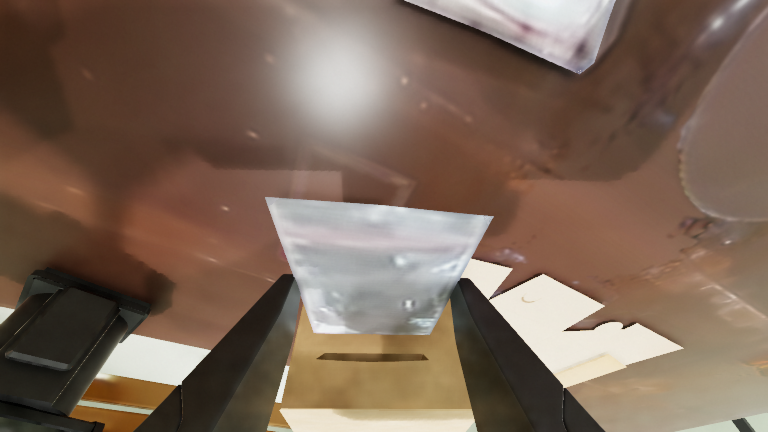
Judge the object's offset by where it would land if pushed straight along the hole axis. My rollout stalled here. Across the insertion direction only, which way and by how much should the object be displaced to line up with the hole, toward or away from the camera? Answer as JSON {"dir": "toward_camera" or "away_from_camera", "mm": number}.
{"dir": "toward_camera", "mm": 3}

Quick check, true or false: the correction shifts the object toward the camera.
True

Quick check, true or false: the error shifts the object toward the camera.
False

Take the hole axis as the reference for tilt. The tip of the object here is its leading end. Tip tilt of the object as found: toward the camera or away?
As found, the tip is tilted 7° away from the camera.

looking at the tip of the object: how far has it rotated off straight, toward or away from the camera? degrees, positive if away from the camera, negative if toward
+7°
